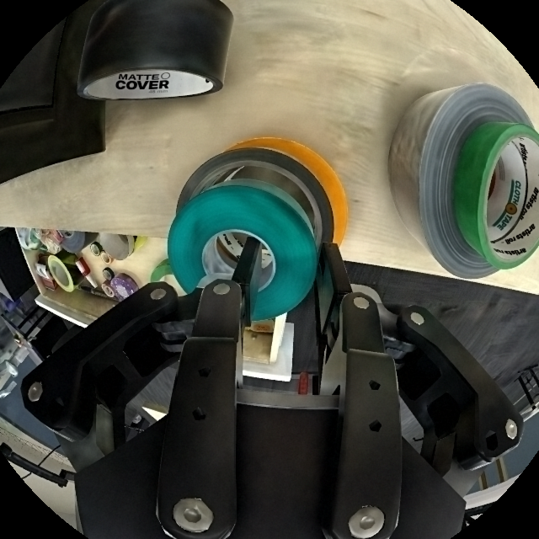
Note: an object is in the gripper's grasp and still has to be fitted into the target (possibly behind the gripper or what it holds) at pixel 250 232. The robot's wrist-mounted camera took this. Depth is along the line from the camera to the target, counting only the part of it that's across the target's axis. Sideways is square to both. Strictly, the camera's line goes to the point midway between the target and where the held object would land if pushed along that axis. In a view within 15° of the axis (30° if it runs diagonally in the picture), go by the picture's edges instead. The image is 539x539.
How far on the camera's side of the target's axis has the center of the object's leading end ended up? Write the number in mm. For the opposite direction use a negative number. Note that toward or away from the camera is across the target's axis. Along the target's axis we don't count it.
-3.7
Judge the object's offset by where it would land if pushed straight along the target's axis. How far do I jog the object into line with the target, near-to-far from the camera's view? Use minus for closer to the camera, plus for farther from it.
-3.7 mm
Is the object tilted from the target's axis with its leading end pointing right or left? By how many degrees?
left, 1°
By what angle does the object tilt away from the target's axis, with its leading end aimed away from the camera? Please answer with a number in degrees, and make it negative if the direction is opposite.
1
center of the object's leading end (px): (245, 246)
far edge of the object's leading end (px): (223, 292)
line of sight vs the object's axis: 28°
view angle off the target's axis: 25°
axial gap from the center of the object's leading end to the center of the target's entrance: 10.8 mm
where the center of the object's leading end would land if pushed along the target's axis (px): (249, 238)
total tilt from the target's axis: 1°
